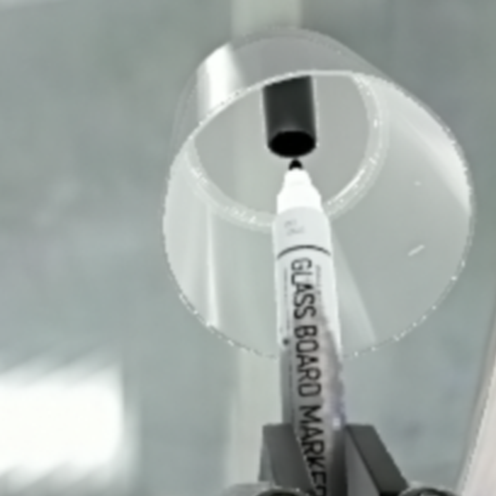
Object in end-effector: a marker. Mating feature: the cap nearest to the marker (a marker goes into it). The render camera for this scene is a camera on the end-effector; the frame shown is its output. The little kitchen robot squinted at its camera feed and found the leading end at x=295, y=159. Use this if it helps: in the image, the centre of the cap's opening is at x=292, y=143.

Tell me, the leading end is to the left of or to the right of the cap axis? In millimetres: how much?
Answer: right, 0.5 mm
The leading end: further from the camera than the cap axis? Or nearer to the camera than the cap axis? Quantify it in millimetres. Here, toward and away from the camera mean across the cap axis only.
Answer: nearer, 1.6 mm
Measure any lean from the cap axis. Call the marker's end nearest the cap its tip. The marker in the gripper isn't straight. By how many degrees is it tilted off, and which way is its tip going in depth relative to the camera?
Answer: 6.0°, tip away from the camera
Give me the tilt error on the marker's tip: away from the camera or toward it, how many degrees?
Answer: Away from the camera, 6.0°
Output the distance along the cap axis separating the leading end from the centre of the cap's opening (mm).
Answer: 7.2 mm
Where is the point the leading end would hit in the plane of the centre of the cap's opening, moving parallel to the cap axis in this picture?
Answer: x=293, y=140
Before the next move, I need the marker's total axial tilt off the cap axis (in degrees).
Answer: 6.0 deg
